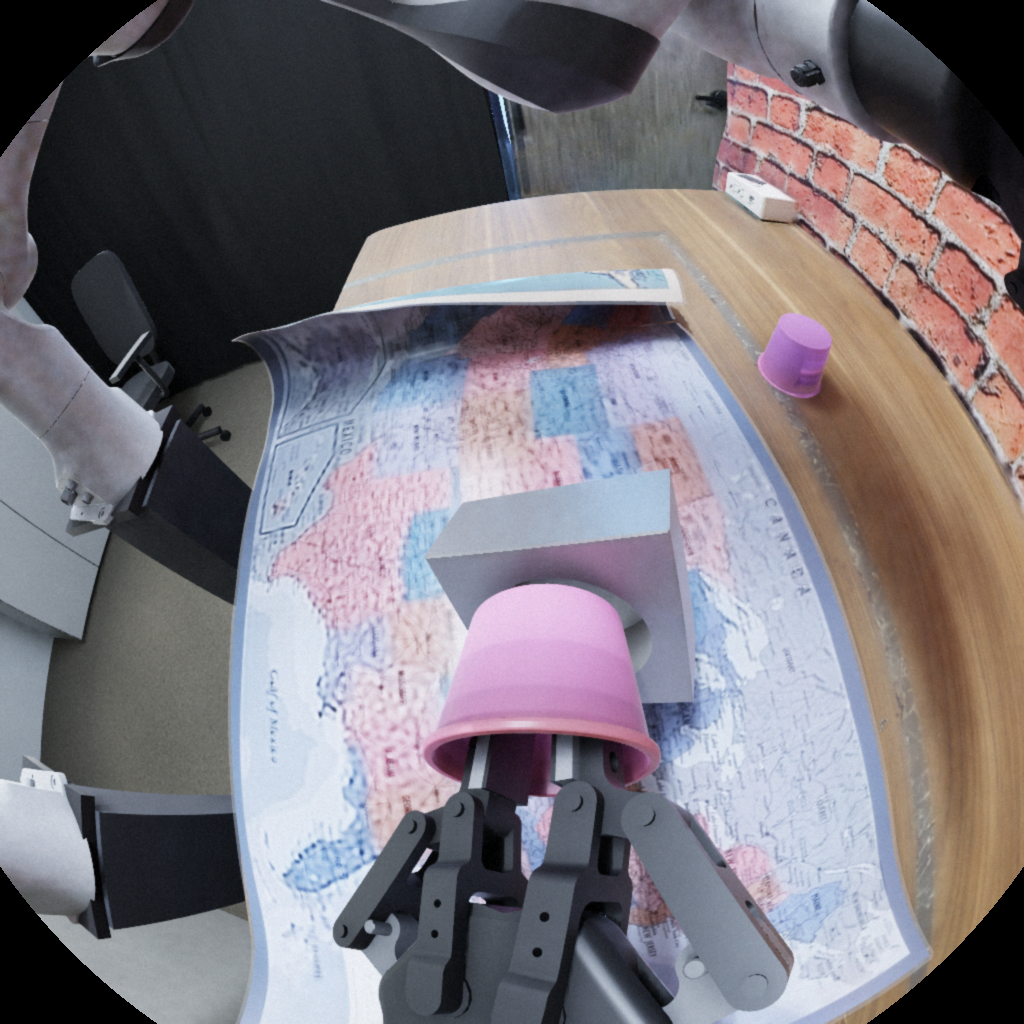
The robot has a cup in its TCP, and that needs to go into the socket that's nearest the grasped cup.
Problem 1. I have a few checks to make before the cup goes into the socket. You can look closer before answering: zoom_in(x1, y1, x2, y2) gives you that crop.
zoom_in(330, 460, 730, 860)
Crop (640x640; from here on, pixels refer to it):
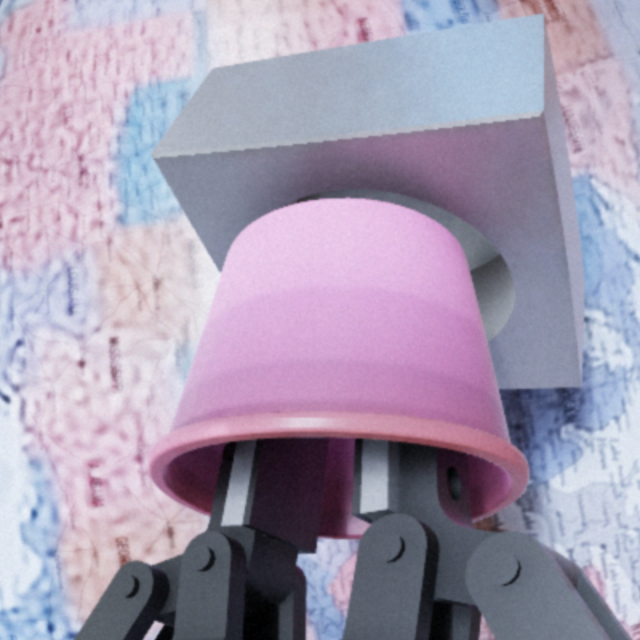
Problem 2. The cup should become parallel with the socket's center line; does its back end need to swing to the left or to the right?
left
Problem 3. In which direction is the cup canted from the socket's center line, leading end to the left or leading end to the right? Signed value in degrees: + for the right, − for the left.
-13
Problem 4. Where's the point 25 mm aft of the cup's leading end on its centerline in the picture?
[343, 371]
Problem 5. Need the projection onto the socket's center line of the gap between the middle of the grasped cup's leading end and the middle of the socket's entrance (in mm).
7.2 mm
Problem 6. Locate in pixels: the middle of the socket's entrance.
[381, 287]
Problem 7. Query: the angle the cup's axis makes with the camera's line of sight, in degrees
55 degrees
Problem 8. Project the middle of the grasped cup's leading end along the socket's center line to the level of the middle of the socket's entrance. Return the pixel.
[354, 253]
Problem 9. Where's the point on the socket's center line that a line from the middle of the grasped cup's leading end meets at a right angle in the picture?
[374, 309]
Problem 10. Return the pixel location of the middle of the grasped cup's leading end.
[346, 276]
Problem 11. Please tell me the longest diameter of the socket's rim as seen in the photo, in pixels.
264 px
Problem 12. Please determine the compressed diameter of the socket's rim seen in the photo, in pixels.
164 px
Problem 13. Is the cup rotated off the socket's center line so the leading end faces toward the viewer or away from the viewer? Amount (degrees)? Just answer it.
toward, 2 degrees
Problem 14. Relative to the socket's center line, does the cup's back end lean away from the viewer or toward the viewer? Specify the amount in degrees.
away, 2 degrees
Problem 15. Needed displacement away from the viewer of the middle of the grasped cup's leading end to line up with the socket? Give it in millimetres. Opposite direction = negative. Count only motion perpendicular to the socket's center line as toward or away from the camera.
+9.5
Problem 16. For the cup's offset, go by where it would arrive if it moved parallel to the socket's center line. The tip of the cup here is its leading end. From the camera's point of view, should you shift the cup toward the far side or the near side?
The far side
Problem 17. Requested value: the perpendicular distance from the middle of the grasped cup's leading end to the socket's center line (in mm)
12.9 mm
